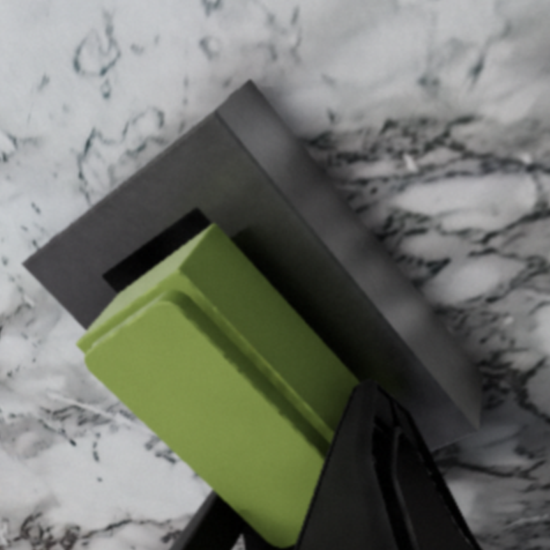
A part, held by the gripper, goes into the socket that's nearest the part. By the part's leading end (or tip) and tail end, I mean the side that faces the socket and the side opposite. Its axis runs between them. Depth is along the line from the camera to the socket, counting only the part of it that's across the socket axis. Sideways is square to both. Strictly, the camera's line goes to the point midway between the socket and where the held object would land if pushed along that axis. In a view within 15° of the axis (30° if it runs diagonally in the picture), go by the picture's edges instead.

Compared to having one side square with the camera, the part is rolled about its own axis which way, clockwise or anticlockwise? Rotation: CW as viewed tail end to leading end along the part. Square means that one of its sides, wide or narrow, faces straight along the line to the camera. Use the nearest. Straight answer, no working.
Clockwise
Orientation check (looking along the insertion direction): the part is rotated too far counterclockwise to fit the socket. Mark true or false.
True
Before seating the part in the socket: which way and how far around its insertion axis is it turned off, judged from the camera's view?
counterclockwise 2°
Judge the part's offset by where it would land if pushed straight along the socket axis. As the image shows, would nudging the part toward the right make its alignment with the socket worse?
Yes
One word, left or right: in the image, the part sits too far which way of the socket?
right
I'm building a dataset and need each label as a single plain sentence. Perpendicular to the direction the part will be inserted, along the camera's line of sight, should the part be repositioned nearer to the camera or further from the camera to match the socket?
It should be repositioned further from the camera.
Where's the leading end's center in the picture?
[263, 363]
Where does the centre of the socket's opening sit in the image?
[240, 346]
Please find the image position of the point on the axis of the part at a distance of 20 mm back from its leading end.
[233, 425]
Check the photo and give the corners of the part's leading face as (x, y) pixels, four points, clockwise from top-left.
[118, 293], [215, 221], [406, 432], [303, 480]
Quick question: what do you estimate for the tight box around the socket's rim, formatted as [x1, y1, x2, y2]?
[100, 206, 377, 462]
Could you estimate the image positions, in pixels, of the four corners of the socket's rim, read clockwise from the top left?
[100, 275], [197, 206], [377, 416], [276, 462]
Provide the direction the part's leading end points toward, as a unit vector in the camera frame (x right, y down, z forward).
[0.21, -0.49, 0.85]
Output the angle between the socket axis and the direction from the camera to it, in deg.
41°
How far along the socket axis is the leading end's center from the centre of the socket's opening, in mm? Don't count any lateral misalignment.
7 mm
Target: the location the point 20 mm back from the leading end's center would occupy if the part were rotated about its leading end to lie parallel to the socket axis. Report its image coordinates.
[232, 424]
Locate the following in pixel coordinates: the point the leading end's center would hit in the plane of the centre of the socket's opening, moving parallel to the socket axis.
[273, 344]
